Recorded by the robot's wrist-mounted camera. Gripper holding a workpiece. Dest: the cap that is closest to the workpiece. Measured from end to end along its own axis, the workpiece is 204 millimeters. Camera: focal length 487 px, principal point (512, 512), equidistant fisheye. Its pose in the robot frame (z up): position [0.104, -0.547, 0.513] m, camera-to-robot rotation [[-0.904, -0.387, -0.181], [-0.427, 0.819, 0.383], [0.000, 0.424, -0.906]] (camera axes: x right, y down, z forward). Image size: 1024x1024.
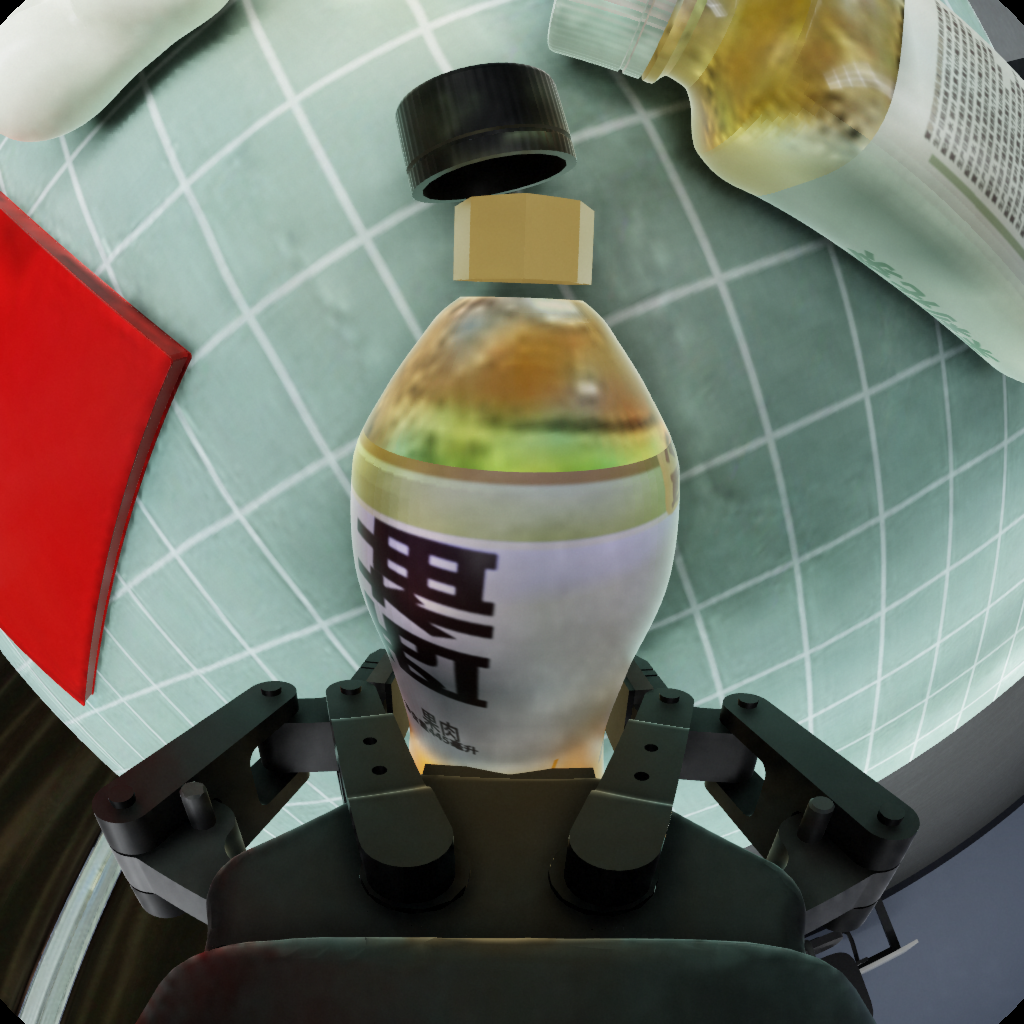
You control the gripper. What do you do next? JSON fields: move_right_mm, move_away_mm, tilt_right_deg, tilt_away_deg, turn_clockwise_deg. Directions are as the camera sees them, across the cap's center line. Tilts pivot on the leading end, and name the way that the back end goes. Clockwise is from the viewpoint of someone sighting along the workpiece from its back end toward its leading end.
{"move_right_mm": -4.1, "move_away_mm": 0.0, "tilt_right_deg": 14, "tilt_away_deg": 0, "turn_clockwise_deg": 0}
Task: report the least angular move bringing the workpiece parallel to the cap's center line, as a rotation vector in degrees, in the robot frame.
[0, 0, 14]
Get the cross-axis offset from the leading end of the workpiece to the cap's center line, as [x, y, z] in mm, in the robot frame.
[3.3, 2.5, -0.2]
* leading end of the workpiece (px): (524, 206)
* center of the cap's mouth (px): (494, 178)
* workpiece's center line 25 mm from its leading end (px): (520, 336)
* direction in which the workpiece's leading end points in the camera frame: [0.03, -0.90, -0.43]
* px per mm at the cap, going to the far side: 1.3
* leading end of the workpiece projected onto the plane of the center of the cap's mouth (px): (516, 173)
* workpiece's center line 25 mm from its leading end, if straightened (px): (553, 333)
